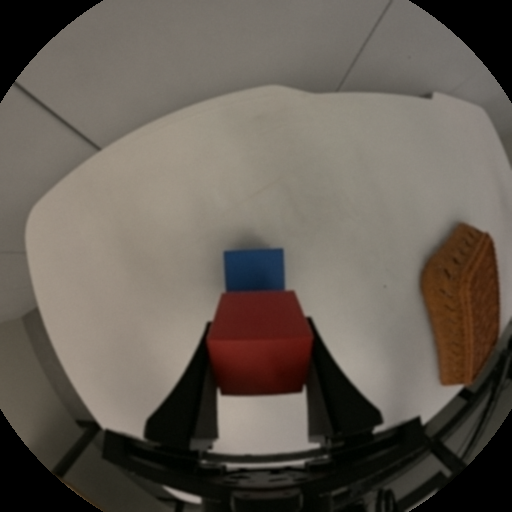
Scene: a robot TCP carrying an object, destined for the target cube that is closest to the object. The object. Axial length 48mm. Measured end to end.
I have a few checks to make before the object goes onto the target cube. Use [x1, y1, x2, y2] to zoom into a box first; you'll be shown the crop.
[160, 210, 370, 420]
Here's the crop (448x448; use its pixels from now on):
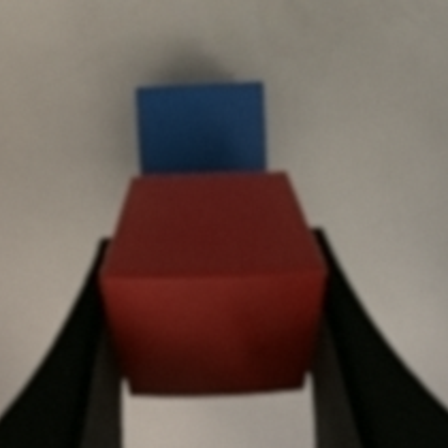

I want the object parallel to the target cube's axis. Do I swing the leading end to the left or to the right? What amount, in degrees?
Left, 3 degrees

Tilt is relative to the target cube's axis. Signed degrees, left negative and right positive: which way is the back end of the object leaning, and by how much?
-3°

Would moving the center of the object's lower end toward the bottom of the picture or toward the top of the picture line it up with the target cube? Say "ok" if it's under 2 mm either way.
Up

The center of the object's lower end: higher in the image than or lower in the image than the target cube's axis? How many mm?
Lower, 26 mm

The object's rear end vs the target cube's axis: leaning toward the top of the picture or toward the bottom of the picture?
Down

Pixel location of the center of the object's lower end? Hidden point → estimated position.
(211, 235)

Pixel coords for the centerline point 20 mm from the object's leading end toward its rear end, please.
(212, 274)

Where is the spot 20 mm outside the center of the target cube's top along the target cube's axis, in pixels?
(206, 155)

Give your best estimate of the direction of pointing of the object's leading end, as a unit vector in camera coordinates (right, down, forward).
[-0.01, -0.29, 0.96]

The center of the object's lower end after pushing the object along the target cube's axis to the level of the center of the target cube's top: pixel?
(206, 215)
